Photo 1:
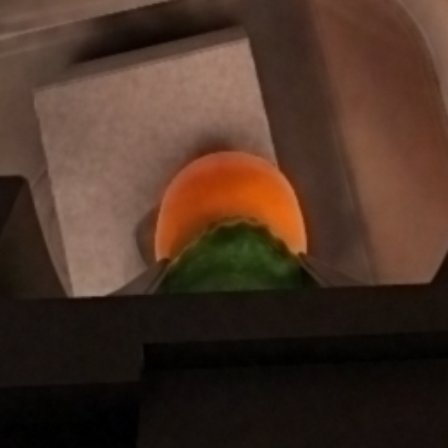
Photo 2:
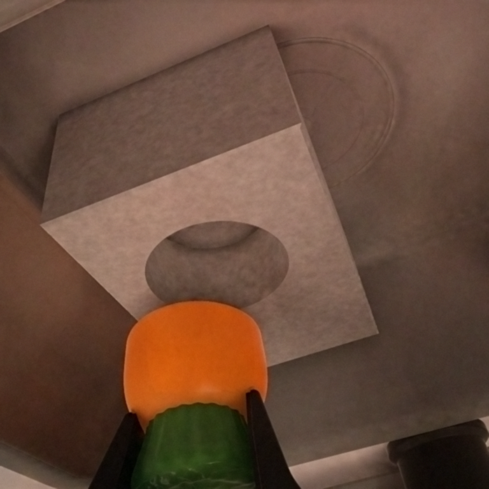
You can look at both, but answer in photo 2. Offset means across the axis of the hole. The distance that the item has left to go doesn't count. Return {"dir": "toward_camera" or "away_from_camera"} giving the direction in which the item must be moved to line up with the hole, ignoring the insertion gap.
{"dir": "toward_camera"}
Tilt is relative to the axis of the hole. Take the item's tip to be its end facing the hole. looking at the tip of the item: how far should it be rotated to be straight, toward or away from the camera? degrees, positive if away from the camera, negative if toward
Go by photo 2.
-3°
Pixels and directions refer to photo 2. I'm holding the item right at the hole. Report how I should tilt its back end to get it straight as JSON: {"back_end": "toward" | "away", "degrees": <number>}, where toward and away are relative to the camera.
{"back_end": "away", "degrees": 3}
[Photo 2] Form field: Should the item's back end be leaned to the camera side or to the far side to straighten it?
The back end should be leaned 3° to the far side.
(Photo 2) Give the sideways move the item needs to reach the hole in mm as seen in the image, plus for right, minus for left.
+8.1 mm
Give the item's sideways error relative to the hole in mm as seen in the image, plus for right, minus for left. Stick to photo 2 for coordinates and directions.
-8.1 mm
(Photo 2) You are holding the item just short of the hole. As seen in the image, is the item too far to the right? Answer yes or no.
No
